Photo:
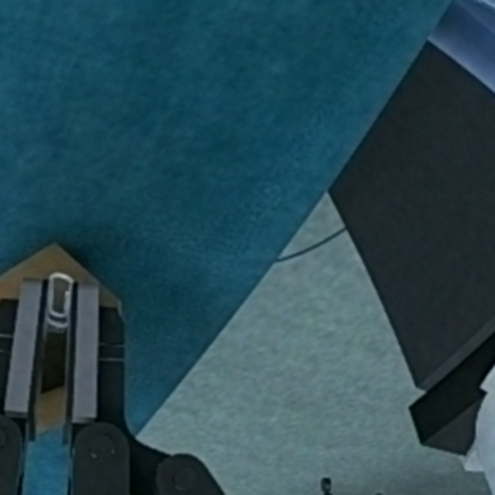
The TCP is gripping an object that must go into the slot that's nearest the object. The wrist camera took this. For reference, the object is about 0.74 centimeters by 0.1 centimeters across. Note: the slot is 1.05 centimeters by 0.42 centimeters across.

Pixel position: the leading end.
(57, 325)
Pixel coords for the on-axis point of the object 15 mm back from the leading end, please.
(58, 300)
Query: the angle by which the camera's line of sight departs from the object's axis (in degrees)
27
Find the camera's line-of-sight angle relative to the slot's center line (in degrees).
43
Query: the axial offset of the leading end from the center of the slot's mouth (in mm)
5
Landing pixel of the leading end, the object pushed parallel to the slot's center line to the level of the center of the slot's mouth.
(56, 338)
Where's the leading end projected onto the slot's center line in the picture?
(44, 313)
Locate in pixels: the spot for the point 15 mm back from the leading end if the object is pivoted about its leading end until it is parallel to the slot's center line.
(58, 288)
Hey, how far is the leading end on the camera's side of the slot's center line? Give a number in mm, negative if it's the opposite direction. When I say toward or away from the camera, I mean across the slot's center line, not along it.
5
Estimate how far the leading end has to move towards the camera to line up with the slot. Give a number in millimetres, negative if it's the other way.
-5
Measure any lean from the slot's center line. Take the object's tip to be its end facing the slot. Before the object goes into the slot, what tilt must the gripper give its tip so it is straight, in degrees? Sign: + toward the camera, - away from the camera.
+16°
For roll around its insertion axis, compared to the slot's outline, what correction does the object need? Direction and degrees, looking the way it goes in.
Counterclockwise 11°
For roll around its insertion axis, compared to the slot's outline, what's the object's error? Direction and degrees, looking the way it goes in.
Clockwise 11°
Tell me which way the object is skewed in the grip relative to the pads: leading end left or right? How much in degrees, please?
0°
